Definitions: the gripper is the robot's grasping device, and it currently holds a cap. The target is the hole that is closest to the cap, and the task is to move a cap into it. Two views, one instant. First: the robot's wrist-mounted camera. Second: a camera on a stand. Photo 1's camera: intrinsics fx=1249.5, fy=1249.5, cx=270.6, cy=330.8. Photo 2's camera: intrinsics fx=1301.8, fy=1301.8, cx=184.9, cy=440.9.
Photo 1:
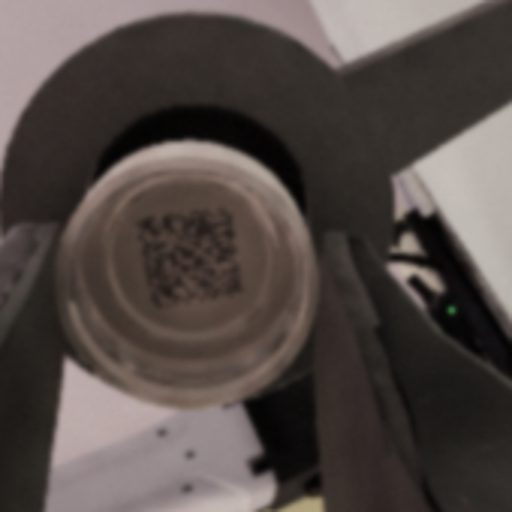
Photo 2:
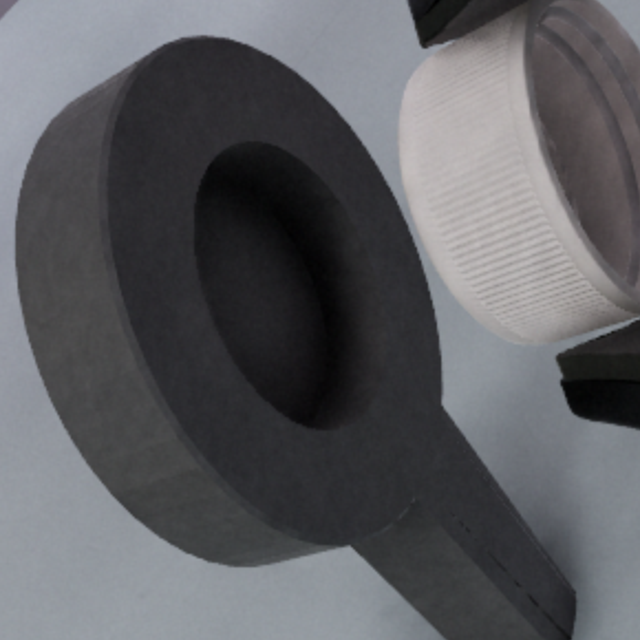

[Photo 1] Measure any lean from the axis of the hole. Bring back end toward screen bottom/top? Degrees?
Toward screen top, 3°
